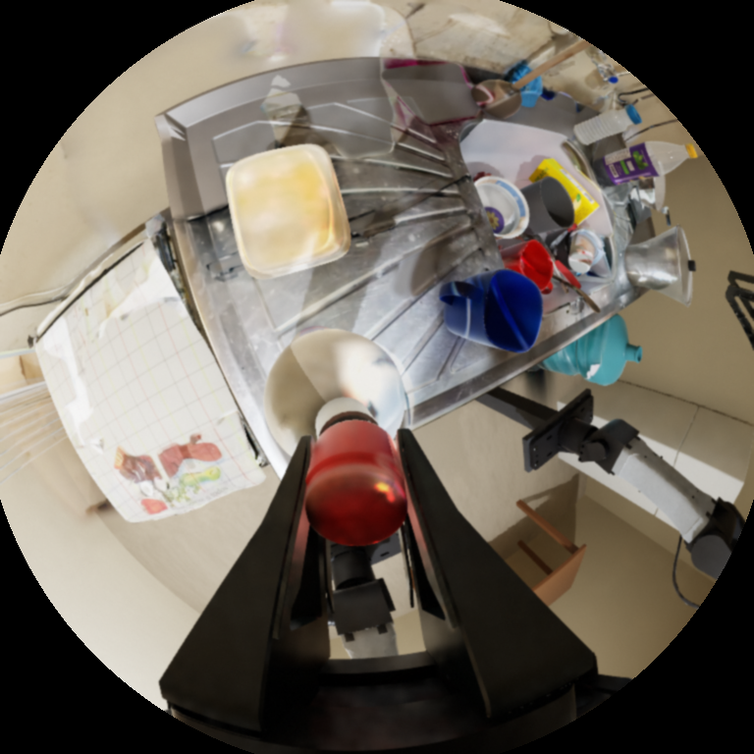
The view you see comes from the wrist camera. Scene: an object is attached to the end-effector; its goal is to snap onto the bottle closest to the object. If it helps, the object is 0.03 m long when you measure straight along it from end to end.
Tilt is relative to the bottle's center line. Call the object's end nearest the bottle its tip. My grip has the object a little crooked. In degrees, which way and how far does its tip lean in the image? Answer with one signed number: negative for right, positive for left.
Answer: -10°
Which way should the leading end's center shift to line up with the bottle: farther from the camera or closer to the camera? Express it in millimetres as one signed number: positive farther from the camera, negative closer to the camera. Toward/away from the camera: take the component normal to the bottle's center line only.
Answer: -3.4
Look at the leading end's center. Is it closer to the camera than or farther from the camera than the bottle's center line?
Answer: farther
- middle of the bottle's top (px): x=350, y=441
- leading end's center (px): x=355, y=456
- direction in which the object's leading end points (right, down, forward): [-0.08, -0.24, 0.97]
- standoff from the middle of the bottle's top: 5.0 mm
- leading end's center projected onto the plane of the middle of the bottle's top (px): x=352, y=449
